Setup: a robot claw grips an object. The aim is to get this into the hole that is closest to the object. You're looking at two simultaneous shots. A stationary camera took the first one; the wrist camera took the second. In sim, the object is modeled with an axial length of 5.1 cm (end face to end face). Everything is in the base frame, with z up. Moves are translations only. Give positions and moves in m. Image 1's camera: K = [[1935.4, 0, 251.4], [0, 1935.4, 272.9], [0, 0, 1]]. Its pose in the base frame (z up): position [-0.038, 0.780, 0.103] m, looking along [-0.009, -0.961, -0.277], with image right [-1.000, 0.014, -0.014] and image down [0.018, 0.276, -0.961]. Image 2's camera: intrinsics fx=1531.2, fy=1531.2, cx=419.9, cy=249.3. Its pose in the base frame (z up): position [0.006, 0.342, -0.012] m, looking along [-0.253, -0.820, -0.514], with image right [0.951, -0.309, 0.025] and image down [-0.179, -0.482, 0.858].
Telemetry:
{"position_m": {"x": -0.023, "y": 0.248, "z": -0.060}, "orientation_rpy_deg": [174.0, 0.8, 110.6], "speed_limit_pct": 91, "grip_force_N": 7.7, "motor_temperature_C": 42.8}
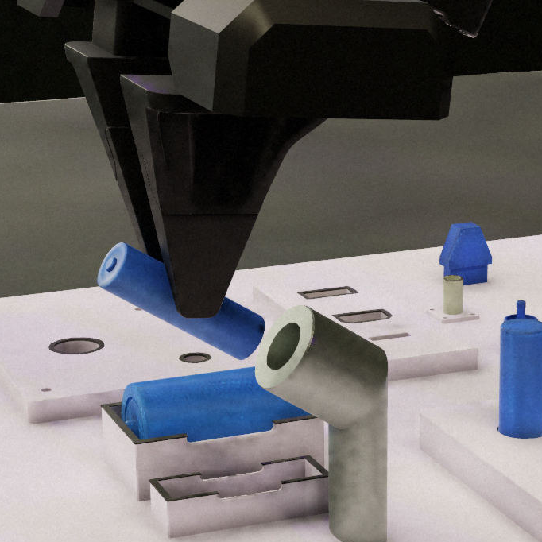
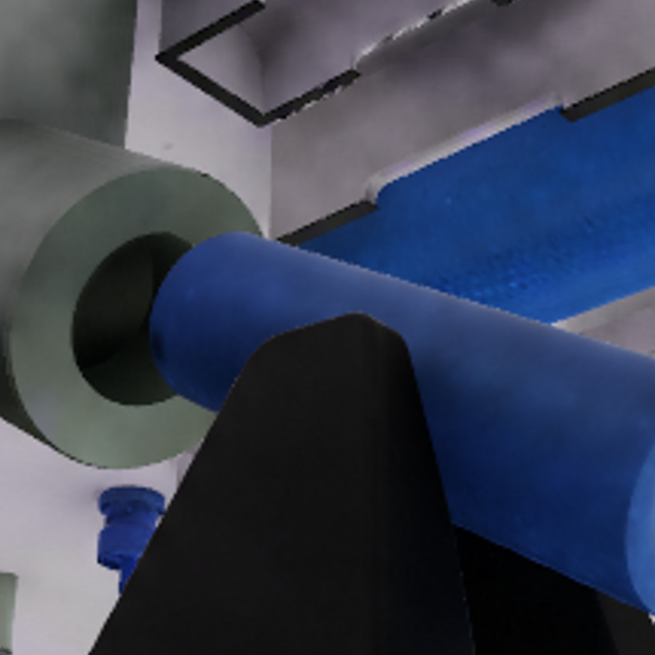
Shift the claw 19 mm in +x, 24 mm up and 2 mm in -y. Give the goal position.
{"x": -0.004, "y": 0.246, "z": -0.036}
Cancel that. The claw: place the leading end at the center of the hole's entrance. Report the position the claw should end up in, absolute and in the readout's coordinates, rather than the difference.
{"x": -0.033, "y": 0.242, "z": -0.064}
